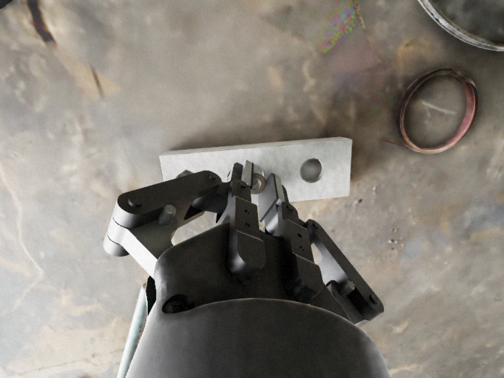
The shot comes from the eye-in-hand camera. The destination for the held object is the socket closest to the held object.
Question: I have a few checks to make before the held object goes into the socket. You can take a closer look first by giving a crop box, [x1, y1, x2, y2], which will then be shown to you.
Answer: [200, 130, 300, 230]
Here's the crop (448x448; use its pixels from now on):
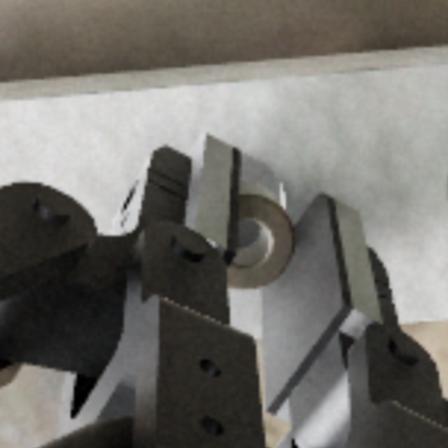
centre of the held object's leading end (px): (238, 226)
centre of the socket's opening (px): (228, 208)
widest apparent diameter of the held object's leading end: 97 px
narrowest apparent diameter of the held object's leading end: 92 px
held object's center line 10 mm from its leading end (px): (245, 242)
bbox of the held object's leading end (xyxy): [190, 179, 286, 272]
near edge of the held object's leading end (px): (224, 182)
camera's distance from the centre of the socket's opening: 19.2 cm
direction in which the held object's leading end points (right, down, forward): [-0.12, -0.30, 0.95]

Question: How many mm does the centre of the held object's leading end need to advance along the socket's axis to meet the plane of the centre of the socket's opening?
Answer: Hard to tell from nearly end-on: probably 0 to 16 mm. A side view would settle it.
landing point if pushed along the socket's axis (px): (237, 222)
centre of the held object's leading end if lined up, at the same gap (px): (229, 212)
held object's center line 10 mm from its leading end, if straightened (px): (243, 242)

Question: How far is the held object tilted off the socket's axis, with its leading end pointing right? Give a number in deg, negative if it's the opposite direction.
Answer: -1.9

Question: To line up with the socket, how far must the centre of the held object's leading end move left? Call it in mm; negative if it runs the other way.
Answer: +0.7

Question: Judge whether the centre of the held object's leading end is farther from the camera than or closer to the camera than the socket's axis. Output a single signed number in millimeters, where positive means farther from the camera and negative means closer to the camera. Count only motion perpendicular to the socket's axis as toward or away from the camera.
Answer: +2.9

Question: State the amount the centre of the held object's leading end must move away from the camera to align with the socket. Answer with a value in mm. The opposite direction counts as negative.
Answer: -2.9
